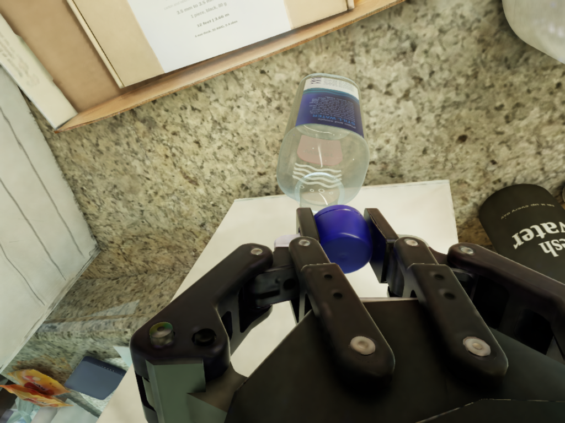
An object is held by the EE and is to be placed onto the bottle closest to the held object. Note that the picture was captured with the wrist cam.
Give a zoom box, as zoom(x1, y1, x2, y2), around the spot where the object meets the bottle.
zoom(250, 120, 430, 300)
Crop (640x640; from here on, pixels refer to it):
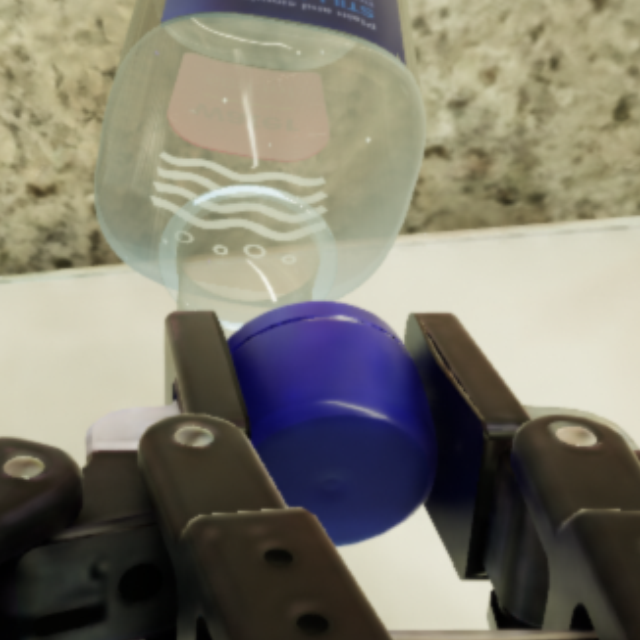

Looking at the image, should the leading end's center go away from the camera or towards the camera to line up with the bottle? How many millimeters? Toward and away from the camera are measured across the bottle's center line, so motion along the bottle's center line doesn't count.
15.2 mm away

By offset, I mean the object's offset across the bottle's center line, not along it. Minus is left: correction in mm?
-10.5 mm

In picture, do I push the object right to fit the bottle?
No

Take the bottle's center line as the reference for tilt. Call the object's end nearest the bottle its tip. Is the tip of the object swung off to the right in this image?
No.

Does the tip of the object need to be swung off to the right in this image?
Yes.

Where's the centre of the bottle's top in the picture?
(242, 324)

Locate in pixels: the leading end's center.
(307, 373)

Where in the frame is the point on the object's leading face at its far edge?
(302, 443)

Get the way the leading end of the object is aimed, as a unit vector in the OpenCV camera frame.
[-0.02, -0.64, 0.77]

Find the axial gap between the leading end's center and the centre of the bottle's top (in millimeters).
29.7

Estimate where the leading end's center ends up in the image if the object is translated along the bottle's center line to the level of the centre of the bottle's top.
(308, 255)

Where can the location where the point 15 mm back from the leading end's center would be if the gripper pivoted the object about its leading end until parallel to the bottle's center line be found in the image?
(306, 446)
